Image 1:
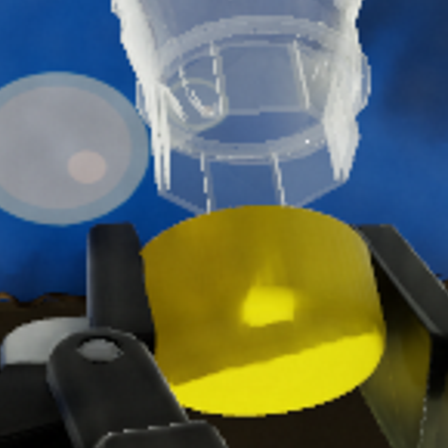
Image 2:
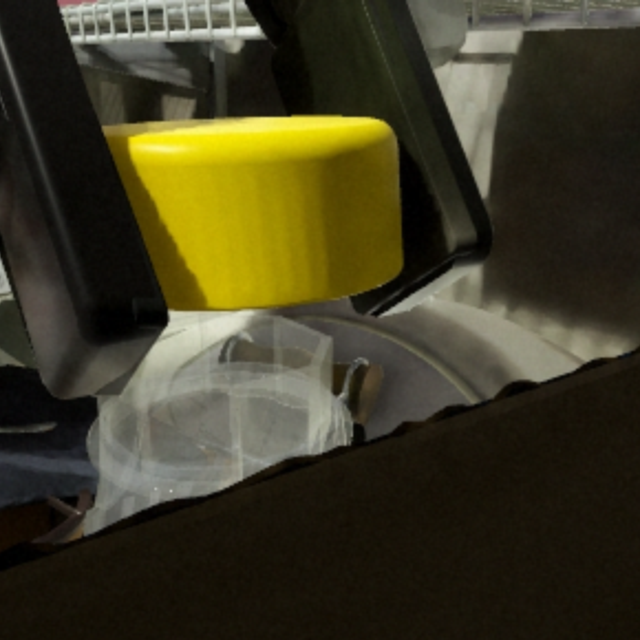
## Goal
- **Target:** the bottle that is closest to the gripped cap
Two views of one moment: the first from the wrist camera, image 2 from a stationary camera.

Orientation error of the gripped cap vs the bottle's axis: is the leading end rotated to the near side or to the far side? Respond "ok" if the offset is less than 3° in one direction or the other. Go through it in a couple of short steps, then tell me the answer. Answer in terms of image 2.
If it were straight, the gripped cap would be seen about 76° from end-on
It's seen about 78° from end-on
Its rear end leans 78 - 76 = 2° to the far side, so its leading end points to the near side
So: ok

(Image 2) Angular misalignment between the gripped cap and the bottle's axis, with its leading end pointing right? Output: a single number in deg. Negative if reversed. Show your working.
Leading end at [241, 272]
10 mm back along its center line: [234, 181]
If it were straight, that would be at [238, 181]
The difference has a component of 3.7 px left
At about 9.34 px/mm, that's 3.7 / 9.34 = 0.4 mm
Its rear end leans asin(0.4 / 10) = 2° that way, so its leading end points right
So: +2

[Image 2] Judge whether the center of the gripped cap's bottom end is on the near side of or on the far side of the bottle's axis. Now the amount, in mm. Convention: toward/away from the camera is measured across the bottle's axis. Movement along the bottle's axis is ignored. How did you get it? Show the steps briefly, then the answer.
Image 2: leading end at [241, 272], bottle at [216, 345]
Image 1: leading end at [248, 271], bottle at [256, 167]
Let g be the gap along the axis, d the offset away from image 2's camera, and s the offset to the right in image 2
s ≈ 3.3 mm
In image 2 it looks 8.0 mm out along the axis: 0.95 g + 0.33 d - 0.01 s = 8.0
In image 1 it looks 14.9 mm out along the axis: 0.83 g - 0.42 d + 0.36 s = 14.9
Solving: g = 11.7 mm, d = -9.5 mm
So: near side, 9.5 mm

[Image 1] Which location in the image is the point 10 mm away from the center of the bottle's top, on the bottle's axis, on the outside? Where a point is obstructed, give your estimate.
[266, 225]

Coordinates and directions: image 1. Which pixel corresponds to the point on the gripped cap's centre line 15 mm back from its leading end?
[262, 363]

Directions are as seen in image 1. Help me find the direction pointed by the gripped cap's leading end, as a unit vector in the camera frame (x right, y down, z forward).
[-0.04, -0.80, 0.60]

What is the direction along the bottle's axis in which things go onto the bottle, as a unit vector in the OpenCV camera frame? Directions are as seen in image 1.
[-0.06, -0.83, 0.55]

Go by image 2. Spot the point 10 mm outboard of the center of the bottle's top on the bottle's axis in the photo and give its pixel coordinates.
[212, 269]

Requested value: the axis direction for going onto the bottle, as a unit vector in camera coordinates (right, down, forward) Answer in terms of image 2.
[0.00, 0.92, 0.39]

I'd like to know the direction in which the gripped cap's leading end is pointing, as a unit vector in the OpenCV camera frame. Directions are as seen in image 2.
[0.04, 0.93, 0.35]

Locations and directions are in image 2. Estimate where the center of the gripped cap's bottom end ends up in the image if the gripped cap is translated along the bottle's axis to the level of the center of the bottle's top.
[245, 370]

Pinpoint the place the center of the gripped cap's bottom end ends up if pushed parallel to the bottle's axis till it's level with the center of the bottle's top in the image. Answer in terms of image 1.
[238, 204]
